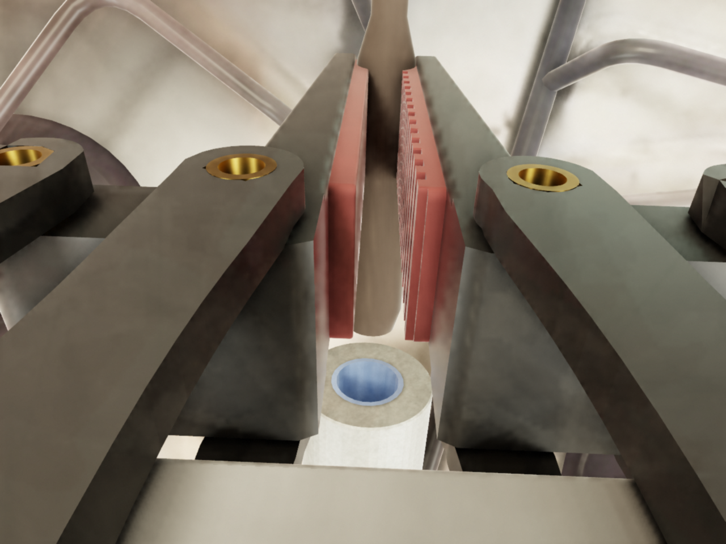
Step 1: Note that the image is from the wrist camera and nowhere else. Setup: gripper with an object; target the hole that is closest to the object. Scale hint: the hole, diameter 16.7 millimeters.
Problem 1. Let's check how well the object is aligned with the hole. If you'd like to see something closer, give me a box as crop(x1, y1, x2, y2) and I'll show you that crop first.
crop(220, 120, 630, 530)
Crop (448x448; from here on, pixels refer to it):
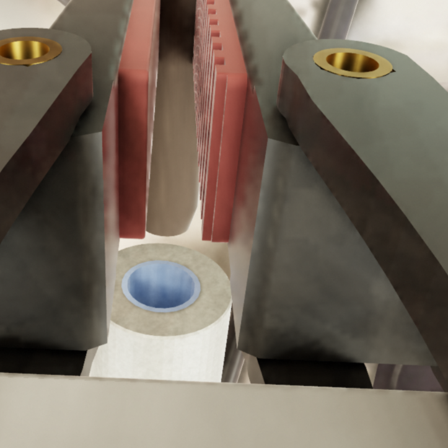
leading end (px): [164, 226]
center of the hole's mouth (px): [161, 284]
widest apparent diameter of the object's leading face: 51 px
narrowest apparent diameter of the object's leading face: 27 px
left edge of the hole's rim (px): [127, 282]
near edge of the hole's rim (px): [159, 308]
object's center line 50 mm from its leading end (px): [177, 12]
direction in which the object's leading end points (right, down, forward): [-0.04, 0.90, 0.44]
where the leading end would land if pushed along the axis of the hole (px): [161, 279]
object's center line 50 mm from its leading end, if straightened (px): [178, 15]
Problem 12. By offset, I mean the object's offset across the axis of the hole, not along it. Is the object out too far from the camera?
Yes
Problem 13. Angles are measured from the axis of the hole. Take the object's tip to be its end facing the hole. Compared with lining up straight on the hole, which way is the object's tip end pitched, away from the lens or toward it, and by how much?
Toward the lens, 2°
